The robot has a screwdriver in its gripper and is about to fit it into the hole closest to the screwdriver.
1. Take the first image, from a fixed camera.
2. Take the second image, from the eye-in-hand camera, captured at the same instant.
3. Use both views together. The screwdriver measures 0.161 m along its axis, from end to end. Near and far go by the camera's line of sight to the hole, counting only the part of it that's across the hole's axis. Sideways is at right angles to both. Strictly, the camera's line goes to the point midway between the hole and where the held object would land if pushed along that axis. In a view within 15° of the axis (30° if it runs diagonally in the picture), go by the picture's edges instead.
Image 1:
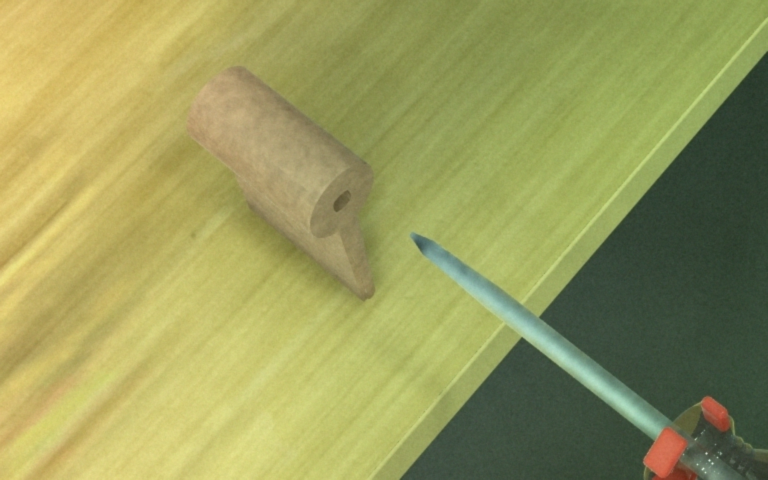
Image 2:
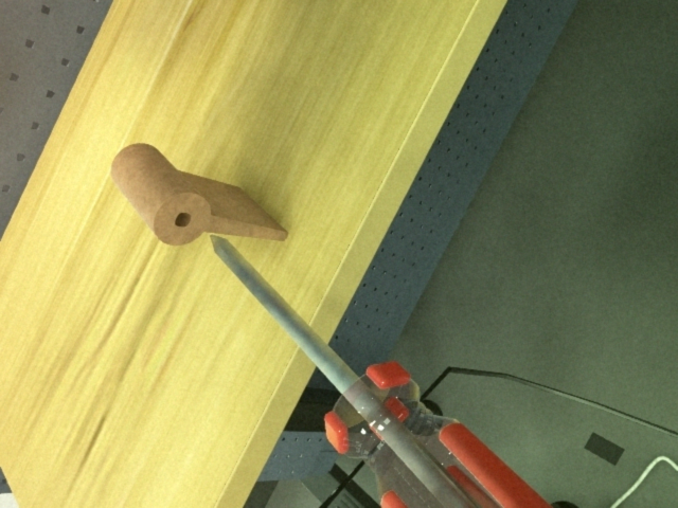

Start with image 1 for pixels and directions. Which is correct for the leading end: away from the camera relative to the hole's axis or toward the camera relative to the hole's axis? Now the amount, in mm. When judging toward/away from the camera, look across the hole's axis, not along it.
1.2 mm away
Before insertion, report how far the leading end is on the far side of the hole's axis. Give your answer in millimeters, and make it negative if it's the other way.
1.2
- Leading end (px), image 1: (411, 234)
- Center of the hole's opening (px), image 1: (342, 201)
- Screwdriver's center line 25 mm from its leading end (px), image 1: (490, 295)
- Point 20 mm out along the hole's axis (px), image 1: (402, 249)
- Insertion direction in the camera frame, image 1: [-0.71, -0.56, 0.43]
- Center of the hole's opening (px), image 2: (183, 219)
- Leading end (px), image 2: (211, 236)
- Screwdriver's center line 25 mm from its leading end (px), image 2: (249, 276)
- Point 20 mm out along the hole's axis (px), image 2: (208, 248)
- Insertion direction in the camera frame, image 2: [-0.58, -0.51, 0.63]
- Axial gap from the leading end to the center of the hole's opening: 18.9 mm
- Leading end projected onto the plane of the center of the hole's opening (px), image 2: (187, 209)
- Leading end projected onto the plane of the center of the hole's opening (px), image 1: (354, 189)
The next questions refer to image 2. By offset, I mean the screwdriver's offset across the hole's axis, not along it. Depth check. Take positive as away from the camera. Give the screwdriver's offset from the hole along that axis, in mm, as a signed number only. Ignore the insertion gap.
-2.4
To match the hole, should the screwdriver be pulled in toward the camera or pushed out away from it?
Pushed out
